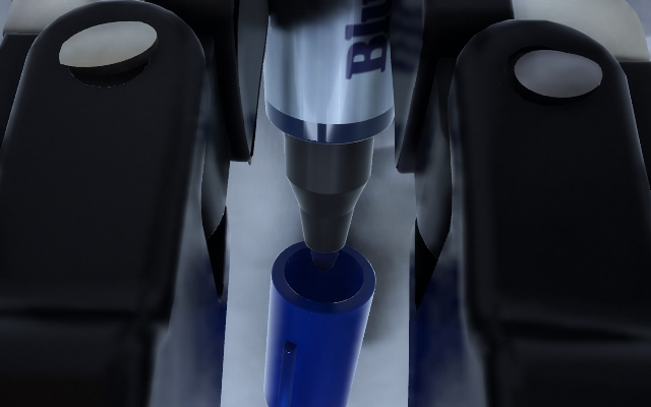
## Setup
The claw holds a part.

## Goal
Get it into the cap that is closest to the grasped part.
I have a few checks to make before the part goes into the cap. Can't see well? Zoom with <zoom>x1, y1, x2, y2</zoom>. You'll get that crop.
<zoom>230, 150, 420, 340</zoom>
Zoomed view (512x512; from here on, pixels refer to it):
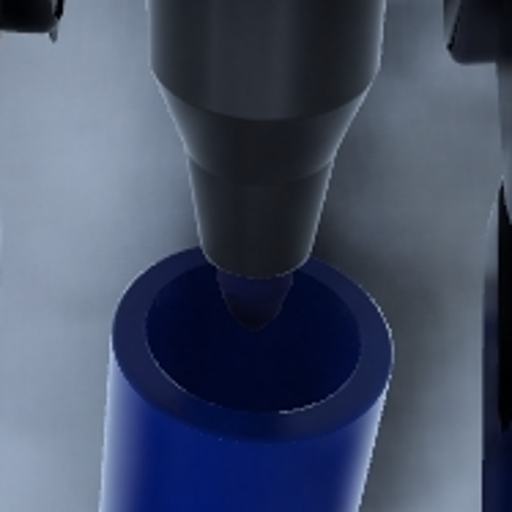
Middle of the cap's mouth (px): [253, 332]
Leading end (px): [253, 324]
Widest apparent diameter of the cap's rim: 217 px
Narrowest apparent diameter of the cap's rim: 151 px
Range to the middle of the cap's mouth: 11.3 cm
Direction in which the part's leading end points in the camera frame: [-0.03, 0.79, 0.61]
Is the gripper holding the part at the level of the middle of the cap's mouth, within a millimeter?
Yes
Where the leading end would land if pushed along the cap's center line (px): [252, 326]
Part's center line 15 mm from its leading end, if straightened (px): [281, 138]
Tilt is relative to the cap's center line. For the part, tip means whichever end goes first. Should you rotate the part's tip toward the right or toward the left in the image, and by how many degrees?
Toward the left, 5°
